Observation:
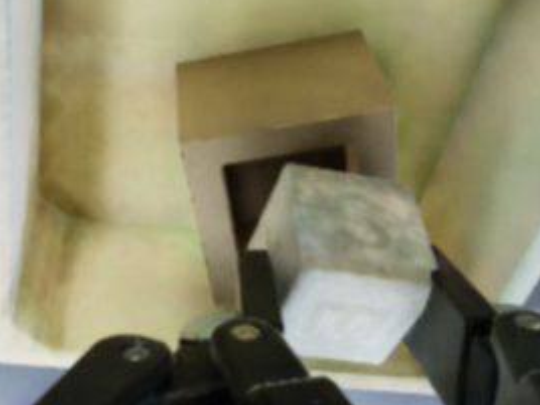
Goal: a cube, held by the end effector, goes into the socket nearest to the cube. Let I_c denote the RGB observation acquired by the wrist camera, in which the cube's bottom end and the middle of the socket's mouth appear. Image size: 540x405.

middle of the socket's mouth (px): [294, 207]
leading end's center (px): [324, 217]
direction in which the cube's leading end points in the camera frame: [-0.03, -0.75, 0.66]
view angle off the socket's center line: 39 degrees
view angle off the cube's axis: 48 degrees
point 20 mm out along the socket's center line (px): [306, 262]
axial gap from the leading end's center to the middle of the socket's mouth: 0.61 cm
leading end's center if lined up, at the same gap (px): [297, 223]
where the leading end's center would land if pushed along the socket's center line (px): [320, 201]

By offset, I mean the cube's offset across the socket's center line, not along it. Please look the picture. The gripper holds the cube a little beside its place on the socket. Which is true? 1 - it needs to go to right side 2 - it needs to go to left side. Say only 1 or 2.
2

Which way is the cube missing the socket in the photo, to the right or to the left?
It's missing it to the right.

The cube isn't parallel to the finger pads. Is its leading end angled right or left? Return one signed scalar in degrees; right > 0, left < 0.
0

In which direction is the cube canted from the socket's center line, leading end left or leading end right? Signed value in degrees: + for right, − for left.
+2

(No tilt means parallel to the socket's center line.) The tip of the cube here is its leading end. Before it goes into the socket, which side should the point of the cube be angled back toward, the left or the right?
It should be angled back toward the left.

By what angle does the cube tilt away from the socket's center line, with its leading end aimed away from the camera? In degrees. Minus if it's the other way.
-8

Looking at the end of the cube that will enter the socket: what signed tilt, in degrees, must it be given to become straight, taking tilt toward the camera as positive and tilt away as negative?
-8°

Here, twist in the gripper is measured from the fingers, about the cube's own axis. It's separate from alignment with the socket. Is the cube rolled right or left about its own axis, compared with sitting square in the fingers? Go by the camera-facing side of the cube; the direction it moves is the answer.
right

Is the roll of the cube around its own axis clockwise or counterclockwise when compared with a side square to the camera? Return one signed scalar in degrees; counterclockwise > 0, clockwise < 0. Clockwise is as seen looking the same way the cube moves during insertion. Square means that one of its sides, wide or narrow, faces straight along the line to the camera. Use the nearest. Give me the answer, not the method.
-30

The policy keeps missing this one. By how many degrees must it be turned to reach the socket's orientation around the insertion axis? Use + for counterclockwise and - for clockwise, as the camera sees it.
24°

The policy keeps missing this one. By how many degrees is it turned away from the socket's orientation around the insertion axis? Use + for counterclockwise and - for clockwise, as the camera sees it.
-24°
